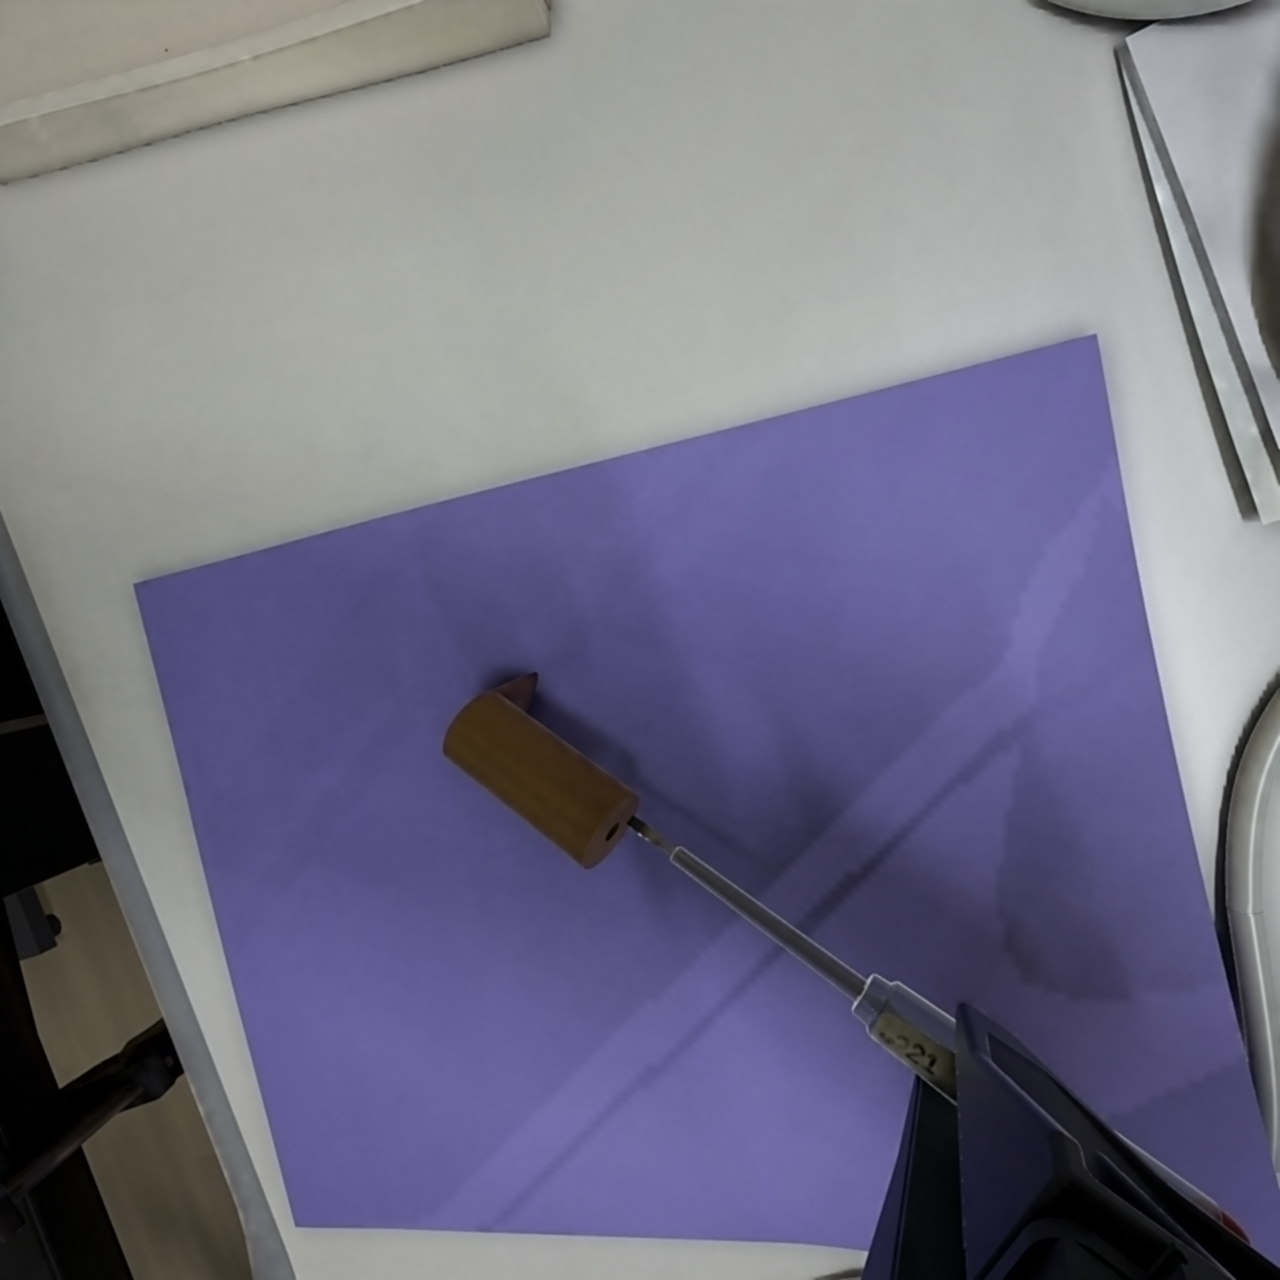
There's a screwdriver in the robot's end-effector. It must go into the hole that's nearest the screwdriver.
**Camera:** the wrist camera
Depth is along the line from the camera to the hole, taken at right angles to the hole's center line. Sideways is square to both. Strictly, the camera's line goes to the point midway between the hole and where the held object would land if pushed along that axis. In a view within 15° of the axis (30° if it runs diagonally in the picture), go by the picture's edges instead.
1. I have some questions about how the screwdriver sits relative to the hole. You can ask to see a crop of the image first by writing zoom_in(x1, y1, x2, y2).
zoom_in(570, 760, 730, 920)
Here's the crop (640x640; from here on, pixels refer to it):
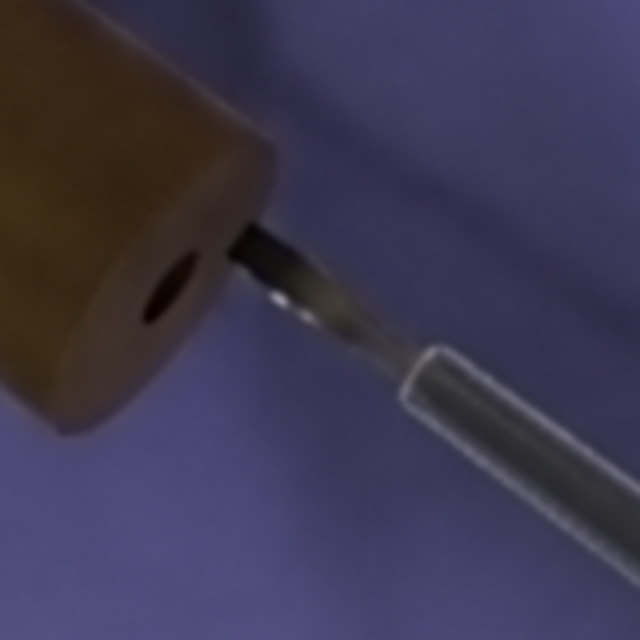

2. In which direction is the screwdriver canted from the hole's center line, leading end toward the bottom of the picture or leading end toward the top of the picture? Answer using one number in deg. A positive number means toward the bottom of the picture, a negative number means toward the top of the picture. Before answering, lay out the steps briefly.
Leading end at (238, 238)
20 mm back along its center line: (493, 427)
If it were straight, that would be at (493, 427)
The difference has a component of 0.7 px toward the top of the picture
At about 16.65 px/mm, that's 0.7 / 16.65 = 0.0 mm
Its back end leans asin(0.0 / 20) = 0° that way
Final answer: 0

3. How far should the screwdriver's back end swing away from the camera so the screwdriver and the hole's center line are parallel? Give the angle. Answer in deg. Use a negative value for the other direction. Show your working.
If it were straight, the screwdriver would be seen about 75° from end-on
It's seen about 75° from end-on
Its back end leans 75 - 75 = 0°
Final answer: 0

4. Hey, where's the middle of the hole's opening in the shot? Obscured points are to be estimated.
(170, 287)

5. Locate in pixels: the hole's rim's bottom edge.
(143, 325)

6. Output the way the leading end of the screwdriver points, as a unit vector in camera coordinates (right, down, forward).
[-0.79, -0.49, 0.37]

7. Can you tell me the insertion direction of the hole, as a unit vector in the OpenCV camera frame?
[-0.79, -0.49, 0.37]

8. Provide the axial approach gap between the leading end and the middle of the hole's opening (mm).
1.8 mm

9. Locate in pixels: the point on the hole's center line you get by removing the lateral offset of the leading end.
(193, 304)

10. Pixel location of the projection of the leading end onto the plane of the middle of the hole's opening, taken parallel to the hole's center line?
(216, 221)
